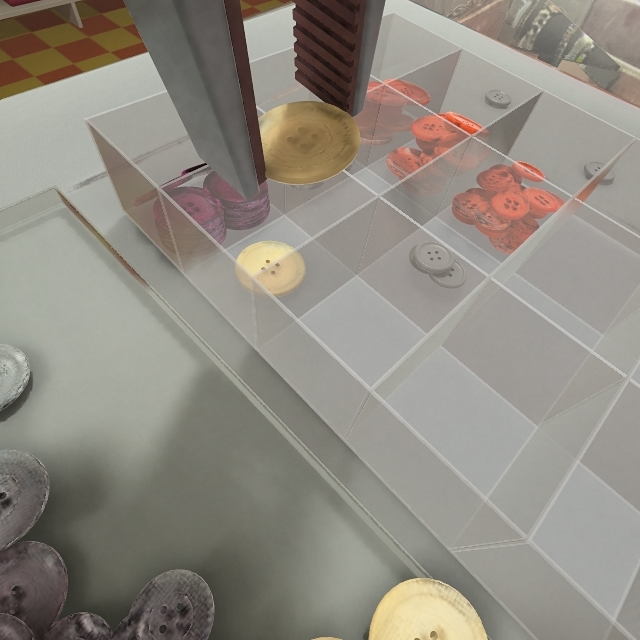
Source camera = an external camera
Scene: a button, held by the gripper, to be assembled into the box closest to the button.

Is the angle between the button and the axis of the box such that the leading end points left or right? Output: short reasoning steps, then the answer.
Leading end at (303, 146)
10 mm back along its center line: (299, 110)
If it were straight, that would be at (305, 109)
The difference has a component of 6.7 px left
At about 4.14 px/mm, that's 6.7 / 4.14 = 1.6 mm
Its top leans asin(1.6 / 10) = 9° that way, so its leading end points right
Answer: right
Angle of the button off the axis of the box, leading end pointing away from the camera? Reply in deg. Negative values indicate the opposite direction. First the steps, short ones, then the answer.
If it were straight, the button would be seen about 56° from end-on
It's seen about 52° from end-on
Its top leans 56 - 52 = 4° closer to the camera, so its leading end points farther from the camera
Answer: 4
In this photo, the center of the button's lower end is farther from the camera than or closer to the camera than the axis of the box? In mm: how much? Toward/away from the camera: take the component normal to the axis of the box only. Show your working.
Leading end at (303, 146), box at (272, 192)
Gap along the axis ≈ 27.6 mm
Pushed straight in, it lands at (298, 223)
Its miss has a component of 29.4 px closer to the camera
Scale that way ≈ 2.11 px/mm
Offset = 29.4 / 2.11 = 13.9 mm
Answer: closer, 13.9 mm
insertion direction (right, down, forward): [-0.10, 0.53, 0.84]
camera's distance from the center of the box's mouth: 14.3 cm
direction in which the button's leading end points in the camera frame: [0.06, 0.47, 0.88]
